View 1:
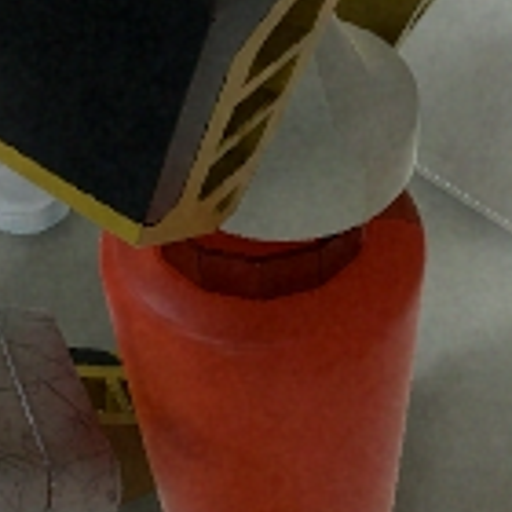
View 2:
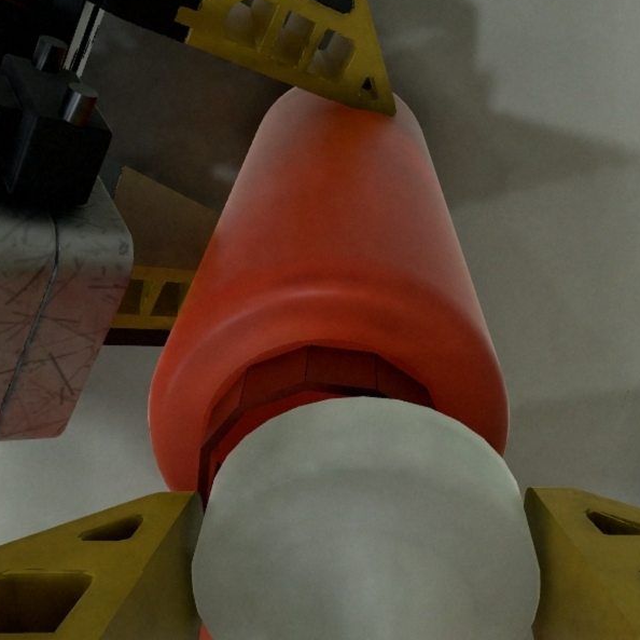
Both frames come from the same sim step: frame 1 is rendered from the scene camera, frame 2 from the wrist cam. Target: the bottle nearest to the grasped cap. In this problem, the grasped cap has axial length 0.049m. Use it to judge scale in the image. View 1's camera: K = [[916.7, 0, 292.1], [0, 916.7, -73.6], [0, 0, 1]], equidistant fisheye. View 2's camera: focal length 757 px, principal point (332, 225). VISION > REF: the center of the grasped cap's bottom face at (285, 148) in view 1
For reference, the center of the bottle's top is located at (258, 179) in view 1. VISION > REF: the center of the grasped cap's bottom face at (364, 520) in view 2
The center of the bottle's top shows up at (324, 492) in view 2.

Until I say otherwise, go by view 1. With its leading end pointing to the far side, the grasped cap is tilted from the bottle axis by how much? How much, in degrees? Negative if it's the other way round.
+2
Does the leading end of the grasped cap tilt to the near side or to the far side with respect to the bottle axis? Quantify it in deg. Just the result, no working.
far side, 2 degrees
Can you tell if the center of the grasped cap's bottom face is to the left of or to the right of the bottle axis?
right
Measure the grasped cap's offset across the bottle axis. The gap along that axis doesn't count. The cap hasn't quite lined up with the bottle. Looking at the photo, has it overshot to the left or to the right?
It has overshot to the right.
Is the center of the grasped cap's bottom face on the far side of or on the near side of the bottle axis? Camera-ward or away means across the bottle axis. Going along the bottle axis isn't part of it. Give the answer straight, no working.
far side
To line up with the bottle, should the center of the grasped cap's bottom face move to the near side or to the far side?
near side
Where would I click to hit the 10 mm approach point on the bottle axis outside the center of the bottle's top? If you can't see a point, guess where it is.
(256, 129)
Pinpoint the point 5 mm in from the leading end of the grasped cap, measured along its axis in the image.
(285, 124)
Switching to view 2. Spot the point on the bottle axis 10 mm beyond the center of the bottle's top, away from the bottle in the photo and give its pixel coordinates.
(322, 552)
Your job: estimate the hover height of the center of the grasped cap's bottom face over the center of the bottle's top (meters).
0.003 m
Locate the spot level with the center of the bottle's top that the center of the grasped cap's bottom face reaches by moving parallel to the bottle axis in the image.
(364, 502)
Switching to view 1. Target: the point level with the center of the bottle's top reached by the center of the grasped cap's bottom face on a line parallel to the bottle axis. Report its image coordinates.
(286, 164)
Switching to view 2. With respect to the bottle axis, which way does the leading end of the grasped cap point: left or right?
right
